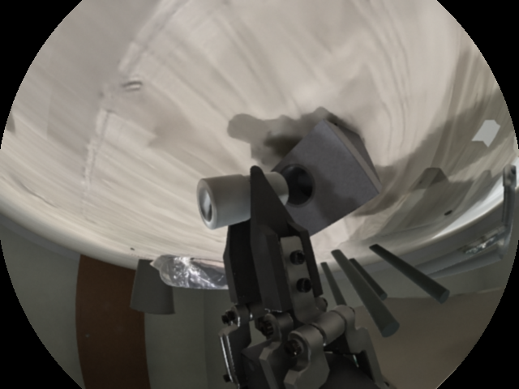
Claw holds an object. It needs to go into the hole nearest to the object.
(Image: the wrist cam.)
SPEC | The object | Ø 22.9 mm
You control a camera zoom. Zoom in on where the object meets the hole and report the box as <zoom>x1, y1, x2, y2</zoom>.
<zoom>160, 110, 310, 260</zoom>
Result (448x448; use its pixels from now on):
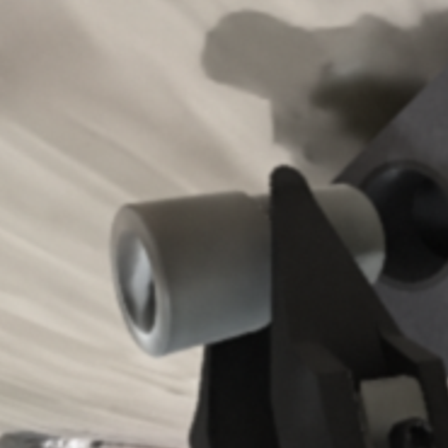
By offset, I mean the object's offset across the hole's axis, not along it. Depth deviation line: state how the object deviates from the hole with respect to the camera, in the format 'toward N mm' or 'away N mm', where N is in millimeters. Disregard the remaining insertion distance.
away 3 mm
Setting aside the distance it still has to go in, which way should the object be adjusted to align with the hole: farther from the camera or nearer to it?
Nearer
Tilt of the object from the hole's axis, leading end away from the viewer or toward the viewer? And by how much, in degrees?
toward, 11 degrees
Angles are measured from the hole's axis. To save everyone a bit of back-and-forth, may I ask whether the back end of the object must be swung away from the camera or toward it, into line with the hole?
Toward
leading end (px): [346, 238]
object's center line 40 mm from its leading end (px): [145, 279]
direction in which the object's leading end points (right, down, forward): [0.79, -0.16, 0.59]
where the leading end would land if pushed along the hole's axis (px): [390, 227]
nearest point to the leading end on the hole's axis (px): [361, 237]
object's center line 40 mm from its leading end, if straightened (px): [171, 282]
